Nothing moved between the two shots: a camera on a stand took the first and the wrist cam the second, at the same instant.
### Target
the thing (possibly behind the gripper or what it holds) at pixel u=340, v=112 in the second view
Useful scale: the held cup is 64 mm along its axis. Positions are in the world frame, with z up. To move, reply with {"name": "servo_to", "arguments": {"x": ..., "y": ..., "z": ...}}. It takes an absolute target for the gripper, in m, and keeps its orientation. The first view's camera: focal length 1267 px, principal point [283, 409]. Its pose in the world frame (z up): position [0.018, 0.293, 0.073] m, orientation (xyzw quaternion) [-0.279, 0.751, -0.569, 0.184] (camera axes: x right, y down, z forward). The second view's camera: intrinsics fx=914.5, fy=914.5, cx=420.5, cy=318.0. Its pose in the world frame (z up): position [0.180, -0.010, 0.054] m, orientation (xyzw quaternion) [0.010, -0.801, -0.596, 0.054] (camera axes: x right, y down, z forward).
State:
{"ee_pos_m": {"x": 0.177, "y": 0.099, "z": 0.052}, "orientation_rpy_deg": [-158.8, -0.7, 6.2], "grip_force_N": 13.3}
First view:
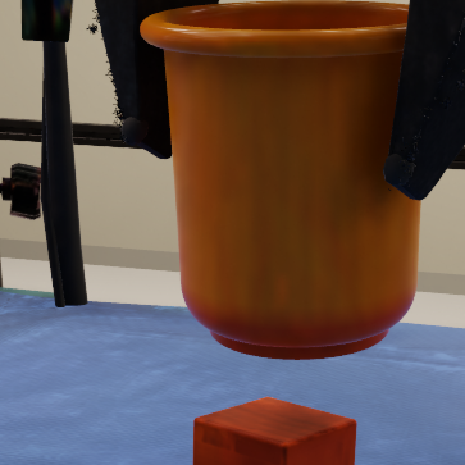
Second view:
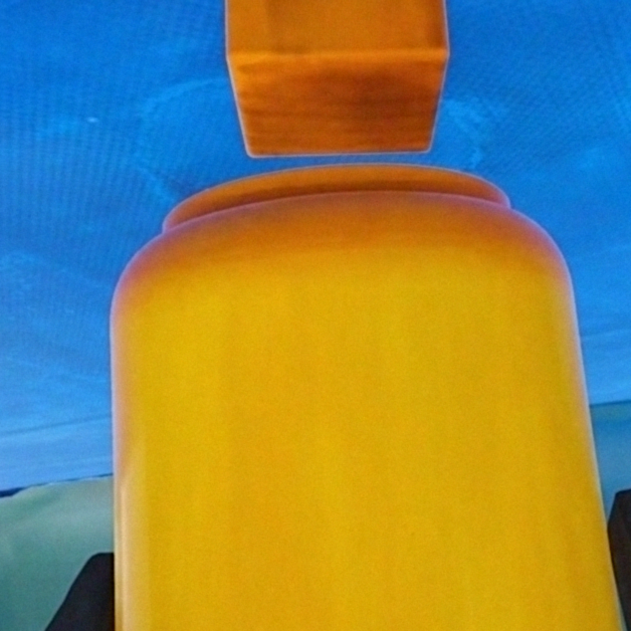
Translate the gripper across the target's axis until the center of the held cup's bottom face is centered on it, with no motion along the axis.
{"name": "servo_to", "arguments": {"x": 0.176, "y": 0.107, "z": 0.052}}

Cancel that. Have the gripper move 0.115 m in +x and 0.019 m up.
{"name": "servo_to", "arguments": {"x": 0.292, "y": 0.099, "z": 0.071}}
